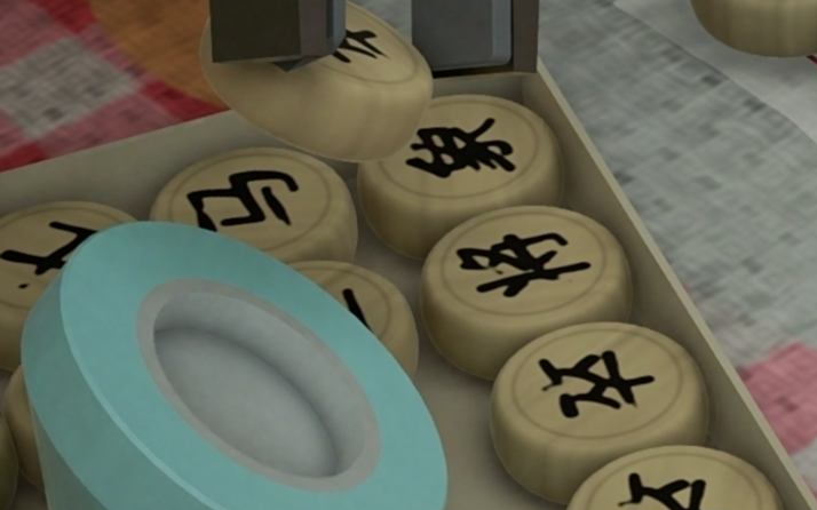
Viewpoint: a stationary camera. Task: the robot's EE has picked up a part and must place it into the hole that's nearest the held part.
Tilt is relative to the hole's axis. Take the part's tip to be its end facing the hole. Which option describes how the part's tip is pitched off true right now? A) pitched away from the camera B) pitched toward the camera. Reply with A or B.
B
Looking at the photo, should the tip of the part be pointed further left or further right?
It should be pointed further left.
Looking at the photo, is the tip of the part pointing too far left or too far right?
It's pointing too far right.
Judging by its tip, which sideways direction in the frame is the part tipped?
Right
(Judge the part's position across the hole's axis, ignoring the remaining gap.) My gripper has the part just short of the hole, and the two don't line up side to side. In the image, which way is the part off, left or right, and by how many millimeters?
Left, 17.2 mm
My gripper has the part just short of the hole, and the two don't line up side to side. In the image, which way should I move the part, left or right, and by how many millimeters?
Right, 17.2 mm
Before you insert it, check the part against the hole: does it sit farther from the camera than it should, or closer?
Farther
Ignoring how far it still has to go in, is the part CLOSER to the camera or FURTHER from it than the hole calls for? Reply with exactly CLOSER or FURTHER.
FURTHER
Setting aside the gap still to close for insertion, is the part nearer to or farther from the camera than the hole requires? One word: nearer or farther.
farther
